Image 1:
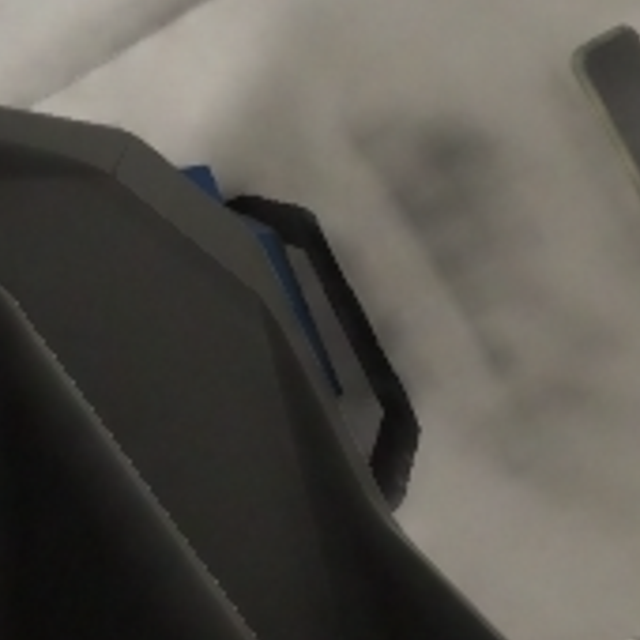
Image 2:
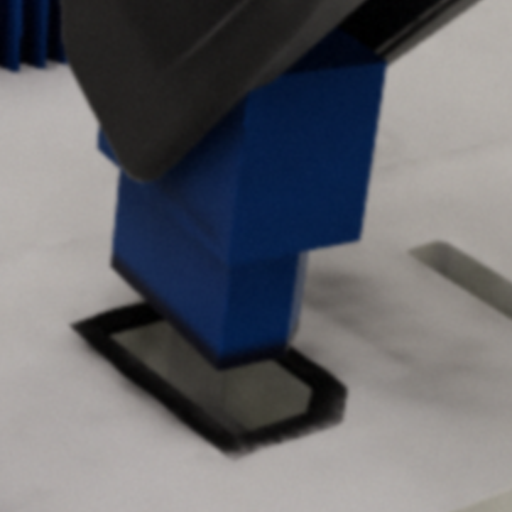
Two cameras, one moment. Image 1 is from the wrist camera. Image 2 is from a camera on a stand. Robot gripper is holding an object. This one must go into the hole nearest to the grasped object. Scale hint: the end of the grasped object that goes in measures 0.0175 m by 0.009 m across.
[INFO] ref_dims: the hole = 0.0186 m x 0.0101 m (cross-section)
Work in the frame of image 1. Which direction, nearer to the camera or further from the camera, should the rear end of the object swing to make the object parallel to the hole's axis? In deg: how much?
further, 1°
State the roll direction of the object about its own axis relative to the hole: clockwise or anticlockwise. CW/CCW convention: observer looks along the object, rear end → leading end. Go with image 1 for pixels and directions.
clockwise
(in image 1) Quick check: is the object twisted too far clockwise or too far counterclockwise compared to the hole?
clockwise
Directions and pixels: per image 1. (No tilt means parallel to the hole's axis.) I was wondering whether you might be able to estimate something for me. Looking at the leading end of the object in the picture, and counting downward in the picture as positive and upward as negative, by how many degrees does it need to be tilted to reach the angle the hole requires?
+2°
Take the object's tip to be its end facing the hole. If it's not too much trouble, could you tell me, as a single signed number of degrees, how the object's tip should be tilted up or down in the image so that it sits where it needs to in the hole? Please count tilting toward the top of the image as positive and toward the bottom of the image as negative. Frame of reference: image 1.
-2°
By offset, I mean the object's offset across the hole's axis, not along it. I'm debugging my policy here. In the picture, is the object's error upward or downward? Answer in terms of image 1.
Upward
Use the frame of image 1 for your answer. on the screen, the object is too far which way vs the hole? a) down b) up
b
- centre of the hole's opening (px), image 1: [282, 362]
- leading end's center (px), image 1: [250, 336]
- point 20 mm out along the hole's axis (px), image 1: [152, 406]
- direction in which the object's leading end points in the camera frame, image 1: [0.36, -0.01, 0.93]
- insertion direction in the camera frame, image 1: [0.39, 0.01, 0.92]
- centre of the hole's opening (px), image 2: [219, 364]
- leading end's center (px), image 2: [212, 306]
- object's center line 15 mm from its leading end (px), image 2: [232, 136]
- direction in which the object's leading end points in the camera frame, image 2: [-0.17, 0.90, 0.40]
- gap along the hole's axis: 0.41 cm
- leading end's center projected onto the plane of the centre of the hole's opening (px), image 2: [208, 351]
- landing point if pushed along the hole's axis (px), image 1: [274, 329]
